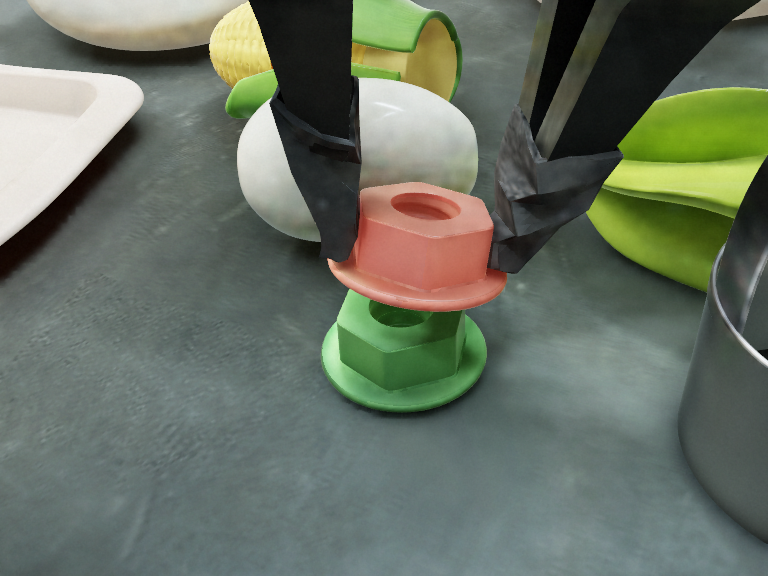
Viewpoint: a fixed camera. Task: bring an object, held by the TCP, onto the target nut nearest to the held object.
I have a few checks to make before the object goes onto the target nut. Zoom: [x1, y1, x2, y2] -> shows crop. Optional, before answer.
[260, 150, 530, 420]
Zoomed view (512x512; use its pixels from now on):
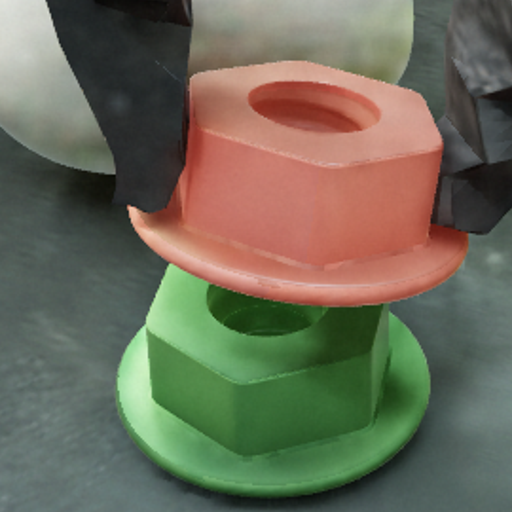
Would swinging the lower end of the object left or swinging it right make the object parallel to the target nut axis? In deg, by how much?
right, 9°
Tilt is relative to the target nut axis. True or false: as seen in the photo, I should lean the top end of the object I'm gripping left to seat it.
True
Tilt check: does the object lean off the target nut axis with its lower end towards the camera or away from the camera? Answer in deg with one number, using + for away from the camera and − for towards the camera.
-11
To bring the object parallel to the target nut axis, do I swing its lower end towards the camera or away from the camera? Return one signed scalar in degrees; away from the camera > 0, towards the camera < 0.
11
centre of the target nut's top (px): [268, 295]
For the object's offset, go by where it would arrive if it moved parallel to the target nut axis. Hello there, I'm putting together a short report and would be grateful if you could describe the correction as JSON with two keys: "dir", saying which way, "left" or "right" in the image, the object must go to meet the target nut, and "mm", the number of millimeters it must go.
{"dir": "left", "mm": 3}
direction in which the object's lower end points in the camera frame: [-0.11, 0.88, 0.46]
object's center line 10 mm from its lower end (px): [310, 136]
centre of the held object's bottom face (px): [296, 226]
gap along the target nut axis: 9 mm
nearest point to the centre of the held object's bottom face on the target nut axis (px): [266, 224]
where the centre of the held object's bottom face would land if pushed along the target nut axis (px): [298, 298]
